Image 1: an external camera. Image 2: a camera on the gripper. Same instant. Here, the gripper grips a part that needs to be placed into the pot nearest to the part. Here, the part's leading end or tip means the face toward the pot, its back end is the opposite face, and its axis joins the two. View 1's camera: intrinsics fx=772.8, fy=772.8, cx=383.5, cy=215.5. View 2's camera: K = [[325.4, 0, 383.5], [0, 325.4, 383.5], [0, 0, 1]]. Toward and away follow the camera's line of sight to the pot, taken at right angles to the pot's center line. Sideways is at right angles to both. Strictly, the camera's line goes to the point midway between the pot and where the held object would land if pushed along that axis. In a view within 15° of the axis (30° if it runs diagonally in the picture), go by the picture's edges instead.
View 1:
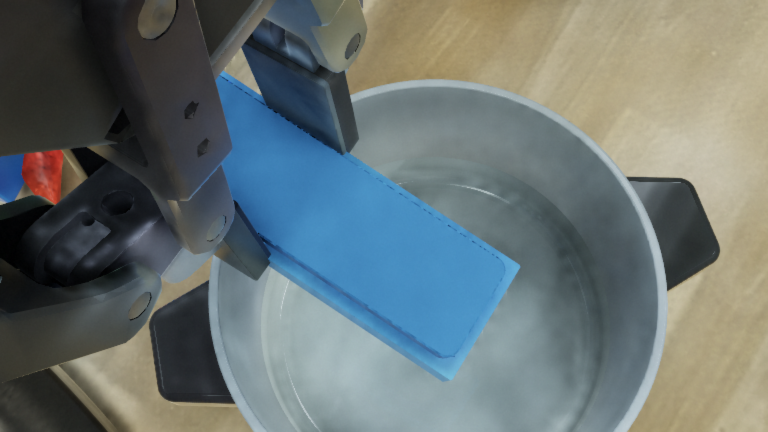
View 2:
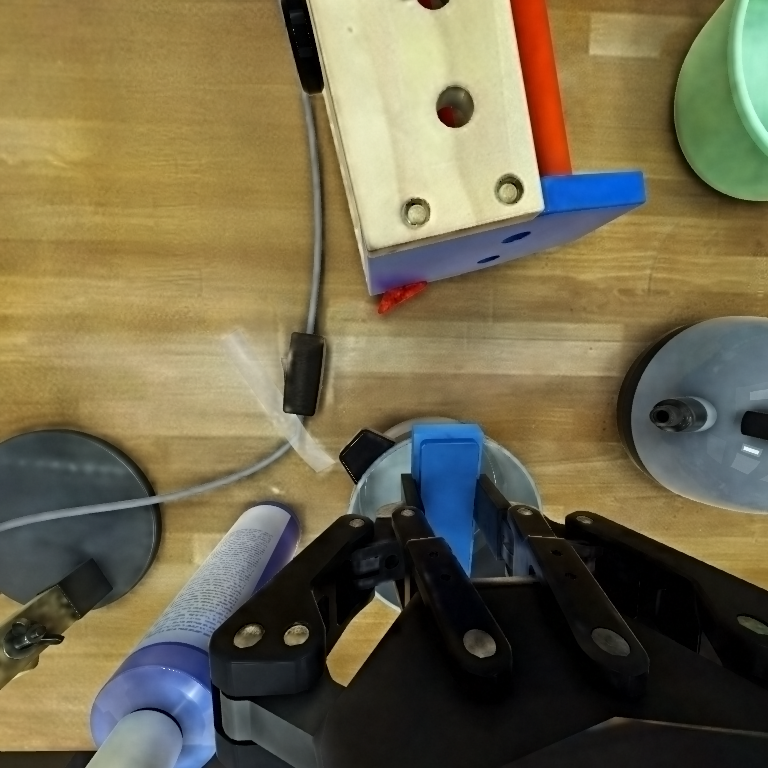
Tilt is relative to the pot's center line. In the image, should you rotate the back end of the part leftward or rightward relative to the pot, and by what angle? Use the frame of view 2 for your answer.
Rightward, 4°
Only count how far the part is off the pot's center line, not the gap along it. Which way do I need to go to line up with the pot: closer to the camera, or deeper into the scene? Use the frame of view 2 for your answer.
Deeper into the scene.
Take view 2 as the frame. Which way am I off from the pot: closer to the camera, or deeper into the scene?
Closer to the camera.
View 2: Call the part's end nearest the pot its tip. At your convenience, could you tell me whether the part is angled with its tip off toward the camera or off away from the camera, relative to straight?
Toward
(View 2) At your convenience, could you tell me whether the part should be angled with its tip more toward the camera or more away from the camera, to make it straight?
Away
